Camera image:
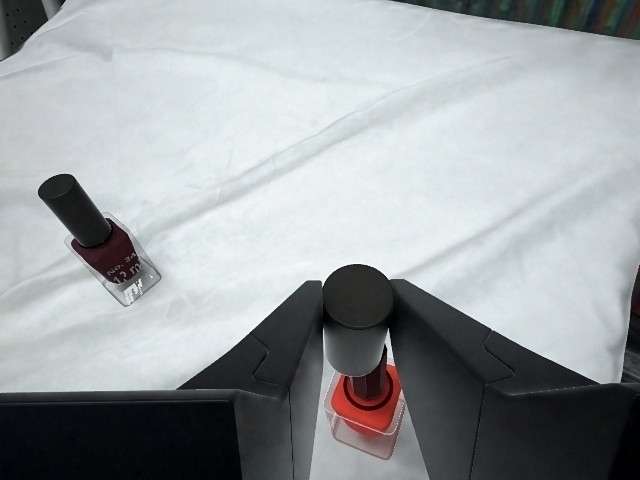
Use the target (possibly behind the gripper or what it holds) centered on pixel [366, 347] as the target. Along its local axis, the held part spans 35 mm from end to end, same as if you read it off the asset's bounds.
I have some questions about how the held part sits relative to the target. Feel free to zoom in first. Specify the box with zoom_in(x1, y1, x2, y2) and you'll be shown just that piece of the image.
zoom_in(280, 230, 450, 400)
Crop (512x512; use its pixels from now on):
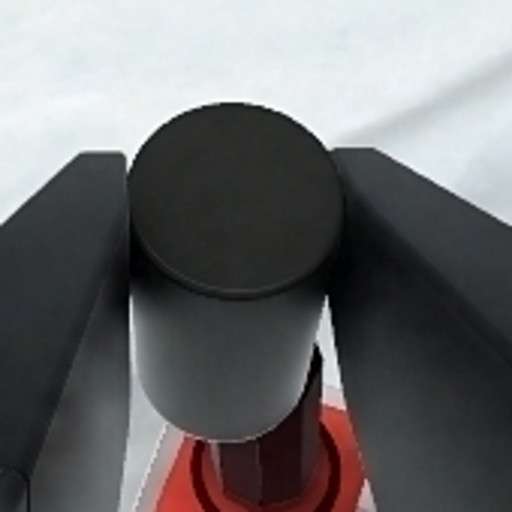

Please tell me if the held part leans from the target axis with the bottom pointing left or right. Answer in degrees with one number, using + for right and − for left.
-4

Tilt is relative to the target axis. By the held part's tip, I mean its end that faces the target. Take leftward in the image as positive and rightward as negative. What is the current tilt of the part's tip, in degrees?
4°

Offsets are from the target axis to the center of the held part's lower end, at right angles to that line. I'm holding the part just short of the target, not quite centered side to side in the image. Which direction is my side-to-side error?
Leftward.

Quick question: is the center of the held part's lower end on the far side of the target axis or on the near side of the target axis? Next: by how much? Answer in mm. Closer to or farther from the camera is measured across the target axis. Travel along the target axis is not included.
2.9 mm to the near side

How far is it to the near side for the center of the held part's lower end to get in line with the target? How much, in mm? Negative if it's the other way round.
-2.9

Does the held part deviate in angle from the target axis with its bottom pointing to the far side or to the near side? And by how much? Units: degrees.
4° to the far side
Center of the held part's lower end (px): [221, 357]
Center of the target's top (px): [260, 355]
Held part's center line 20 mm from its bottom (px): [228, 273]
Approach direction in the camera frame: [0.10, 0.63, 0.77]
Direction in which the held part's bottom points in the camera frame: [0.04, 0.57, 0.82]

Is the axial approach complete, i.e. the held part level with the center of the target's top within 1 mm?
No
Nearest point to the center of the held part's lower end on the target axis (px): [259, 328]
